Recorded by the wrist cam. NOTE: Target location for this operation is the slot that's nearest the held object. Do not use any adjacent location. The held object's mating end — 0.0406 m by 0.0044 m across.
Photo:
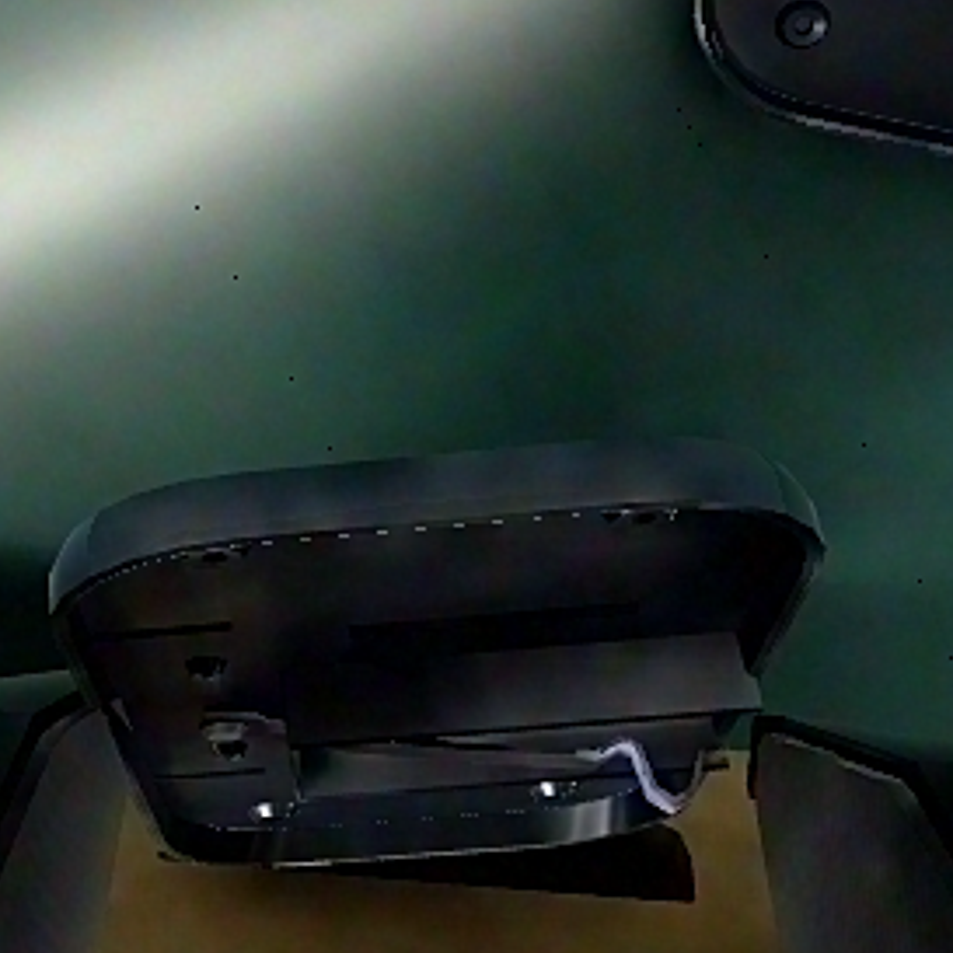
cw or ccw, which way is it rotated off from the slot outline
ccw
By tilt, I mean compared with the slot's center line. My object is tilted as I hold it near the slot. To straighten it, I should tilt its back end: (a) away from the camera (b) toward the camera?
a
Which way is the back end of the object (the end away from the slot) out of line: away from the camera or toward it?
Toward it
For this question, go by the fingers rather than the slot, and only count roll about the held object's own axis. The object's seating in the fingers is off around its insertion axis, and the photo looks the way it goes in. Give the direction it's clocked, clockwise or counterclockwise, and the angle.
counterclockwise, 8°
